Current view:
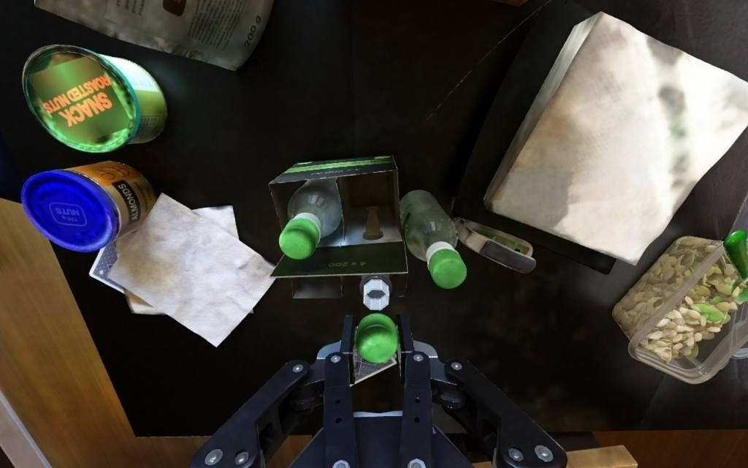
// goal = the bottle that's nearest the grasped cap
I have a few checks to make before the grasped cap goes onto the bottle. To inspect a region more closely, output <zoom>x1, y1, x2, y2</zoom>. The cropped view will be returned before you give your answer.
<zoom>330, 270, 430, 370</zoom>
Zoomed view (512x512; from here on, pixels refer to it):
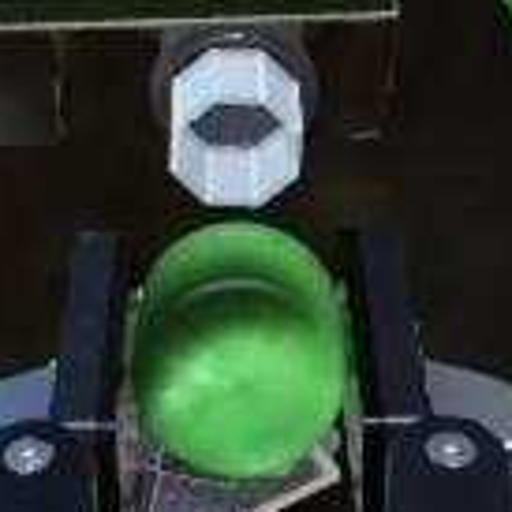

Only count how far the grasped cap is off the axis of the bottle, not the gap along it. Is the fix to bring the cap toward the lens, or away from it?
Toward the lens, 1.8 mm.

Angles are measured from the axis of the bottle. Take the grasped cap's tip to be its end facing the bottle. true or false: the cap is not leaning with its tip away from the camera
false

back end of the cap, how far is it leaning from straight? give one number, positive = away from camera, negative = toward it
-15.5°

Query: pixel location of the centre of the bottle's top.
[236, 151]

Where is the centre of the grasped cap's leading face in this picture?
[238, 318]

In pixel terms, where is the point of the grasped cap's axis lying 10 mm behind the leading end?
[239, 354]

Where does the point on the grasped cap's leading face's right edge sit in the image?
[339, 316]

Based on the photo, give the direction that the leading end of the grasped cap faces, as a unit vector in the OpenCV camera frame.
[0.00, -0.11, 0.99]

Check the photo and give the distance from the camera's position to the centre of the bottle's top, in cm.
23.3 cm

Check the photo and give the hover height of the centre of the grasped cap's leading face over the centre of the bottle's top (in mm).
34.6

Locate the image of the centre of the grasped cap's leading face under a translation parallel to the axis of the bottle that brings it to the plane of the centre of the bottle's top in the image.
[234, 161]
